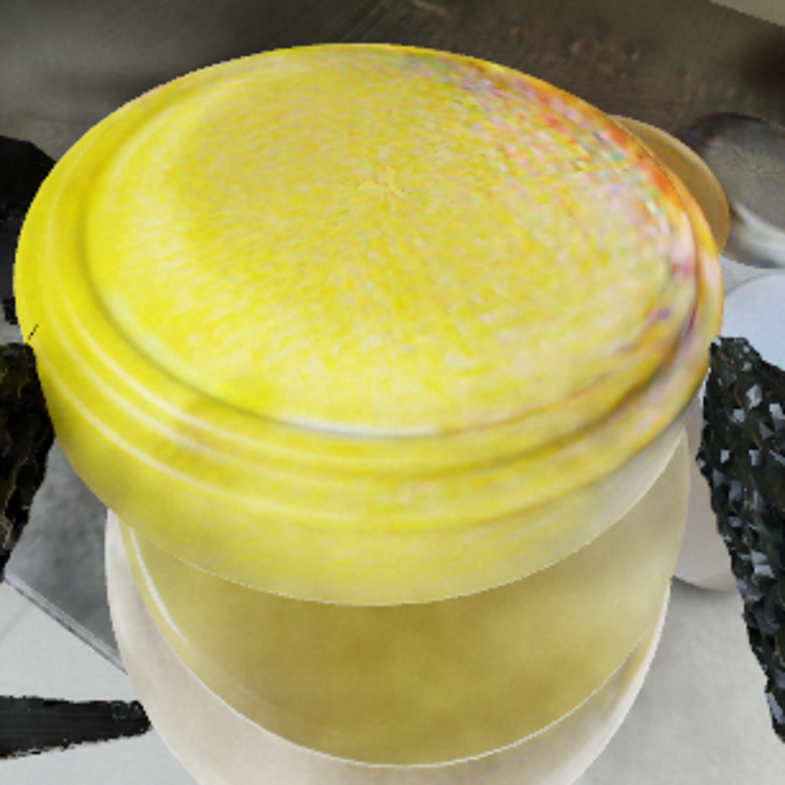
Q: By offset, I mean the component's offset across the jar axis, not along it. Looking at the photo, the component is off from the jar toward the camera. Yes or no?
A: No
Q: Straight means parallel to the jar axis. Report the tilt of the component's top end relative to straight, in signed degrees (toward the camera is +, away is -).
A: -12°
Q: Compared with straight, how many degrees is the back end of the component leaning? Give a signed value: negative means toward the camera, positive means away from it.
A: +12°
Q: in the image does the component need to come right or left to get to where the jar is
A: right
